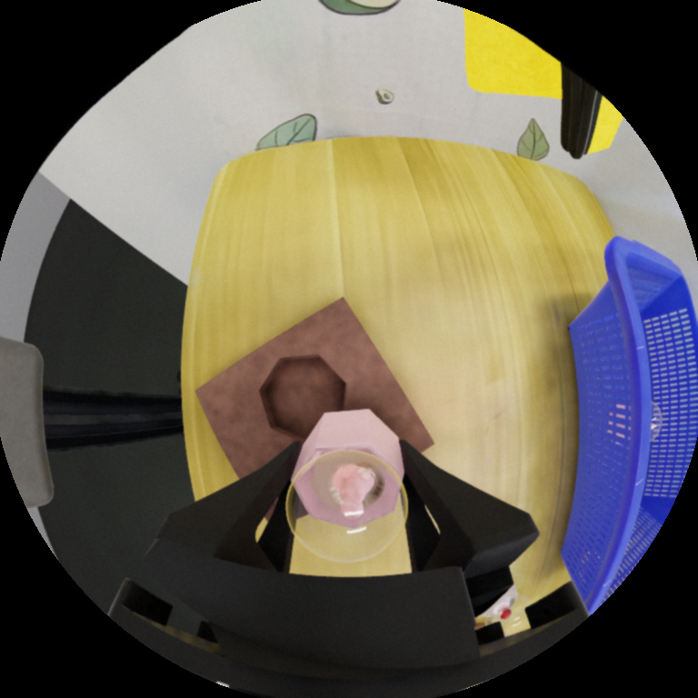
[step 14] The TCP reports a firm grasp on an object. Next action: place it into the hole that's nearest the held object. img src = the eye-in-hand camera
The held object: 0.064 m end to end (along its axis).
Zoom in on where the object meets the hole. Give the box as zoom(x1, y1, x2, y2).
zoom(230, 310, 570, 650)
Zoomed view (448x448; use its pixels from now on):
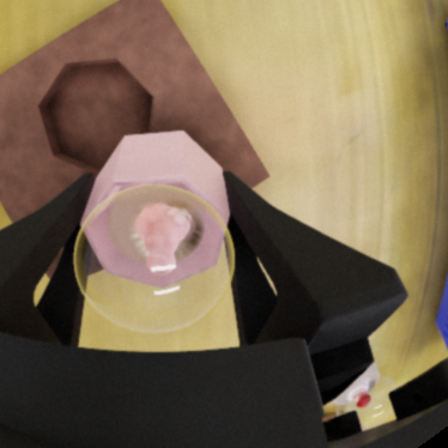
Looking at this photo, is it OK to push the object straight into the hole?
Not yet. Swing the object's back end 14° up in the image, pivoting on its leading end. Move the object 29.0 mm left and 26.9 mm up in the image. Then push it straight in.
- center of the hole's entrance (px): (94, 115)
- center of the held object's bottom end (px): (159, 185)
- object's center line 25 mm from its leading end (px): (158, 220)
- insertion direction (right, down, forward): [0.03, 0.17, 0.98]
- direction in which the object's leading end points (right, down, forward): [0.02, -0.07, 1.00]
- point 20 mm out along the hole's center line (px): (83, 116)
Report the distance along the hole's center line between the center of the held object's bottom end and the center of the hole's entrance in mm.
Hard to tell from nearly end-on: about 13 to 29 mm. A look from the side would settle it.
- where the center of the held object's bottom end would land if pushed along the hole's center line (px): (160, 177)
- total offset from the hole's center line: 39.5 mm
